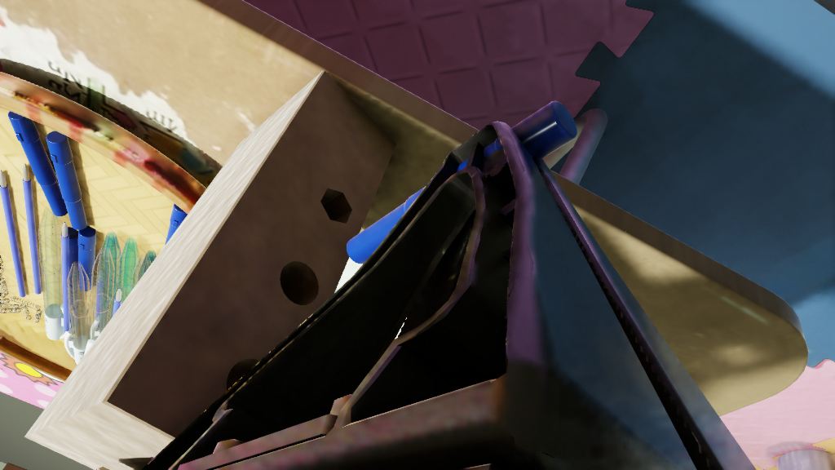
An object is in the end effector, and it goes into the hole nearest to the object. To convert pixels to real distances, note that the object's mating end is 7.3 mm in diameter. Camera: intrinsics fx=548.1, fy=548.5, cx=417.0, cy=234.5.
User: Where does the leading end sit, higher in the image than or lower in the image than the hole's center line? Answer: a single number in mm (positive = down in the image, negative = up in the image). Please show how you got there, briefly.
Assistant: Leading end at [356, 251], hole at [299, 283]
Gap along the axis ≈ 20.9 mm
Pushed straight in, it lands at [303, 279]
Its miss has a component of 2.0 px up in the image
Scale that way ≈ 3.97 px/mm
Offset = 2.0 / 3.97 = 0.5 mm
=> -0.5
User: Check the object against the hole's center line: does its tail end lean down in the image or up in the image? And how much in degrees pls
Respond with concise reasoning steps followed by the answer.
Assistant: Leading end at [356, 251]
50 mm back along its center line: [531, 140]
If it were straight, that would be at [541, 157]
The difference has a component of 20.3 px up in the image
At about 5.74 px/mm, that's 20.3 / 5.74 = 3.5 mm
Its tail end leans asin(3.5 / 50) = 4° that way, so its leading end points down in the image
=> Up, 4°
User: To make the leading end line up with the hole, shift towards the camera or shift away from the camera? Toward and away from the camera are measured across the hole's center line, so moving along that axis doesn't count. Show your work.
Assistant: Leading end at [356, 251], hole at [299, 283]
Gap along the axis ≈ 20.9 mm
Pushed straight in, it lands at [303, 279]
Its miss has a component of 5.0 px away from the camera
Scale that way ≈ 3.13 px/mm
Offset = 5.0 / 3.13 = 1.6 mm
=> Towards
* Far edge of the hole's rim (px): [315, 275]
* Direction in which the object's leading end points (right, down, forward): [-0.68, 0.41, 0.61]
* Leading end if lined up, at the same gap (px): [353, 256]
